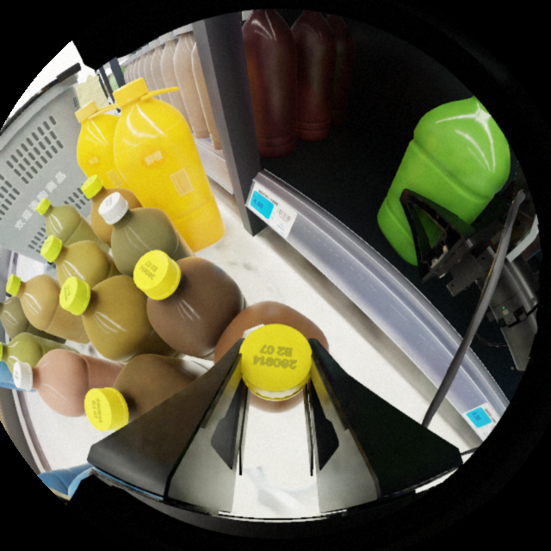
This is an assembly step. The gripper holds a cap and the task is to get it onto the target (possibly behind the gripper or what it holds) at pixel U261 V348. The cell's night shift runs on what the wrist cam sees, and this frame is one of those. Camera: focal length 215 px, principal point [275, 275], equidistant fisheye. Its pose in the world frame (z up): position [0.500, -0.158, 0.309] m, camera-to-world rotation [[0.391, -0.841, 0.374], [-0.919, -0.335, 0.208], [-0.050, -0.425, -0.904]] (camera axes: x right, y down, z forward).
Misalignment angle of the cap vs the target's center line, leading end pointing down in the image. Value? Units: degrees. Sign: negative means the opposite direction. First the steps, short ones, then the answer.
Leading end at [275, 367]
10 mm back along its center line: [275, 360]
If it were straight, that would be at [274, 367]
The difference has a component of 6.5 px up in the image
At about 2.33 px/mm, that's 6.5 / 2.33 = 2.8 mm
Its rear end leans asin(2.8 / 10) = 16° that way, so its leading end points down in the image
So: 16
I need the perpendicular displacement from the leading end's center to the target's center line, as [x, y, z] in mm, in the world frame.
[6.3, 11.0, 0.0]
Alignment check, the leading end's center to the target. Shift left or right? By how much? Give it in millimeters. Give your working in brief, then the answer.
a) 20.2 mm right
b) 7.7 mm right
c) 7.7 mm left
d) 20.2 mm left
Leading end at [275, 367], target at [261, 348]
Gap along the axis ≈ 8.3 mm
Pushed straight on, it lands at [276, 367]
Its miss has a component of 15.3 px right
Scale that way ≈ 1.98 px/mm
Offset = 15.3 / 1.98 = 7.7 mm
So: c
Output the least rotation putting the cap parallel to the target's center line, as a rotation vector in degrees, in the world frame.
[5, -16, 0]
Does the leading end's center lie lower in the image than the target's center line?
Yes
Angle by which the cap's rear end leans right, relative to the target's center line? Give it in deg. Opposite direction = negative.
2
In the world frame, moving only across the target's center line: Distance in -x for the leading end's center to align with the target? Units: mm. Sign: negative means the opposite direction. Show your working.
Move right ≈ -7.7 mm, along [0.39, -0.92, 0.00]
Move down in the image ≈ -10.1 mm, along [-0.92, -0.39, 0.00]
x: -7.7 × 0.39 + -10.1 × -0.92 = 6.3 mm
So: -6.3
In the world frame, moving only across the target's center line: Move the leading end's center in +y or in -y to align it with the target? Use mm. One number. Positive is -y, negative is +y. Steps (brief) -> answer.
Move right ≈ -7.7 mm, along [0.39, -0.92, 0.00]
Move down in the image ≈ -10.1 mm, along [-0.92, -0.39, 0.00]
y: -7.7 × -0.92 + -10.1 × -0.39 = 11.0 mm
So: -11.0
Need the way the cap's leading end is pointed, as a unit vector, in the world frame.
[-0.27, -0.08, -0.96]
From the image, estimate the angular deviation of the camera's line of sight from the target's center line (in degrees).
9
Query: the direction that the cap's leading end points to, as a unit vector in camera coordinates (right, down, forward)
[0.01, 0.66, 0.75]
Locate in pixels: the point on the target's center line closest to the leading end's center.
[259, 346]
